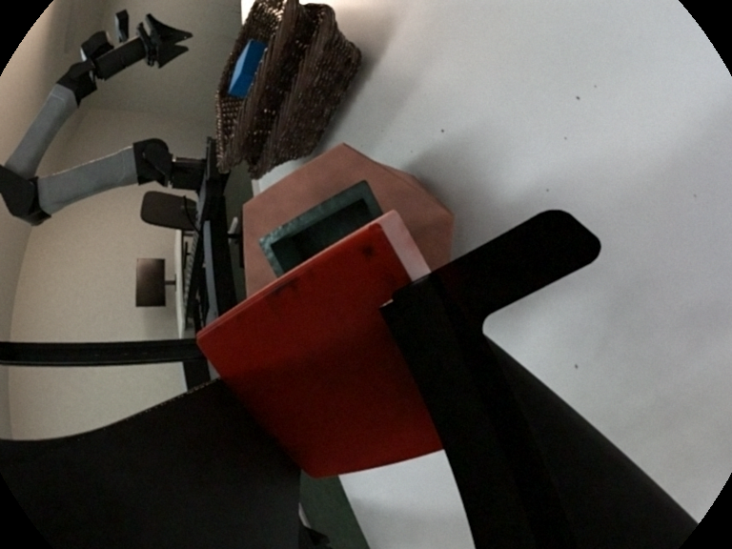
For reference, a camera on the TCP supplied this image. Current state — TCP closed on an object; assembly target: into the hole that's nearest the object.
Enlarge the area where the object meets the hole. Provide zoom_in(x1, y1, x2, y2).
zoom_in(200, 100, 590, 490)
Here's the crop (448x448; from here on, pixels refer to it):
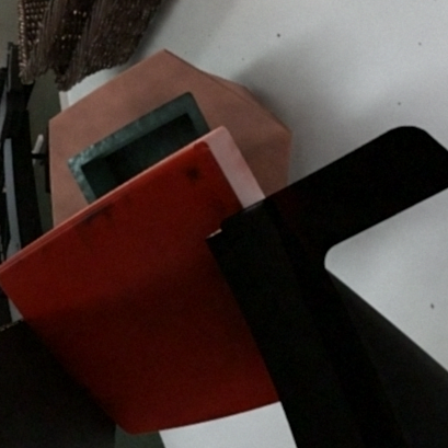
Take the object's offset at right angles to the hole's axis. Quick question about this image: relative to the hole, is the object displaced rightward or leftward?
It's displaced rightward.
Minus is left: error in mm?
18.7 mm
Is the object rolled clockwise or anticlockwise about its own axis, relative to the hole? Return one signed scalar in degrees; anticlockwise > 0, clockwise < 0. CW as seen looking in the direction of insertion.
4
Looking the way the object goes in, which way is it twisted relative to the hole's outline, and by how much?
Counterclockwise, 4°
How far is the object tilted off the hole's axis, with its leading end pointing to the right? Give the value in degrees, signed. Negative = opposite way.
0
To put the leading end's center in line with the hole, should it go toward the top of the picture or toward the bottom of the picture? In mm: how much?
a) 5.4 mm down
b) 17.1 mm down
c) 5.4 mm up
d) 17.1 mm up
c
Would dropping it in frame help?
No
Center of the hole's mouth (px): (158, 195)
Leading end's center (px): (194, 237)
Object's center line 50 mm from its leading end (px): (152, 340)
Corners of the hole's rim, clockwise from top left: (79, 166), (184, 107), (243, 225), (136, 270)
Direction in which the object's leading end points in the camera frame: [0.16, -0.26, 0.95]
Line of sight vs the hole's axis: 20 deg
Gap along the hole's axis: 29.0 mm
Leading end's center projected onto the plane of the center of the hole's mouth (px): (204, 210)
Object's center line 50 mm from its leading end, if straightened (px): (154, 340)
